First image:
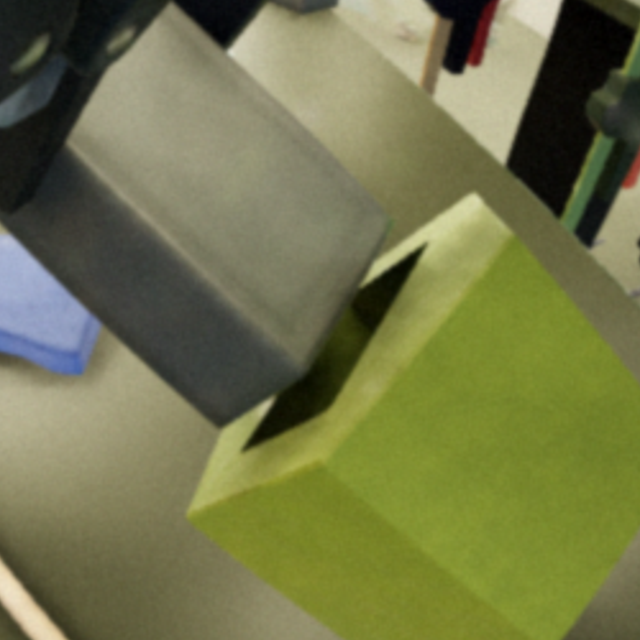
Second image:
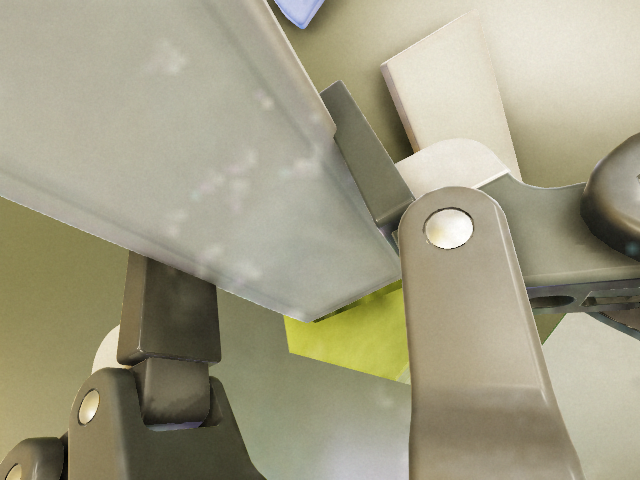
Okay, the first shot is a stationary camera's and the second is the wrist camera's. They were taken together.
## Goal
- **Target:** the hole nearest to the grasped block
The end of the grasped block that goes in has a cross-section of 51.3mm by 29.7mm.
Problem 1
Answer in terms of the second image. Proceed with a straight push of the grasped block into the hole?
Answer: Not yet. Twist the grasped block 3° clockwise, as seen from its tail end. Shift the grasped block 0.19 cm right and 0.27 cm up in the image. Then slide it straight in.

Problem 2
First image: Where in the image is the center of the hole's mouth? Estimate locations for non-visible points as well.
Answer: [338, 342]

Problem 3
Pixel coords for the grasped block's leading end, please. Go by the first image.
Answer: [315, 323]

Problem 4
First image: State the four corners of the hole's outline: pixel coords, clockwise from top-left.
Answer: [343, 299], [431, 237], [329, 409], [236, 456]

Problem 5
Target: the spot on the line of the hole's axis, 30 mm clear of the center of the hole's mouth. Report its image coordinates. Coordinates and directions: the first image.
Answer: [232, 239]

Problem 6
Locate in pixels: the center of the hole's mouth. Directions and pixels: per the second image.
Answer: [357, 268]

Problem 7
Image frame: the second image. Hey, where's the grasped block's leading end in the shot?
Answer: [348, 269]

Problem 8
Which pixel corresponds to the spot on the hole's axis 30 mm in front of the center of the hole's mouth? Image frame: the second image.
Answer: [329, 239]

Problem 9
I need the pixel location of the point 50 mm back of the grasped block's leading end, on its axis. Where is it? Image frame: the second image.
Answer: [283, 210]

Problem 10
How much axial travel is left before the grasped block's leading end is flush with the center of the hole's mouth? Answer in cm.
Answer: 0.67 cm

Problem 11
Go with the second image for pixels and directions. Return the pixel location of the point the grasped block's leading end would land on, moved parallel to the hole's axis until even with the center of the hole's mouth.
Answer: [353, 275]

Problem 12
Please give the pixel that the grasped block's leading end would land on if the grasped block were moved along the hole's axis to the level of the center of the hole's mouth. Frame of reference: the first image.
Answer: [339, 346]

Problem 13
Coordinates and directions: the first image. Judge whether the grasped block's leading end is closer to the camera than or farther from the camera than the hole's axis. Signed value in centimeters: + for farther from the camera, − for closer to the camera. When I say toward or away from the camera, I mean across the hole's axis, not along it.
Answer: -0.33

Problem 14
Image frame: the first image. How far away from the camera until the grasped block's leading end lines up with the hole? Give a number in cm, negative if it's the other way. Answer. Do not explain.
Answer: 0.33
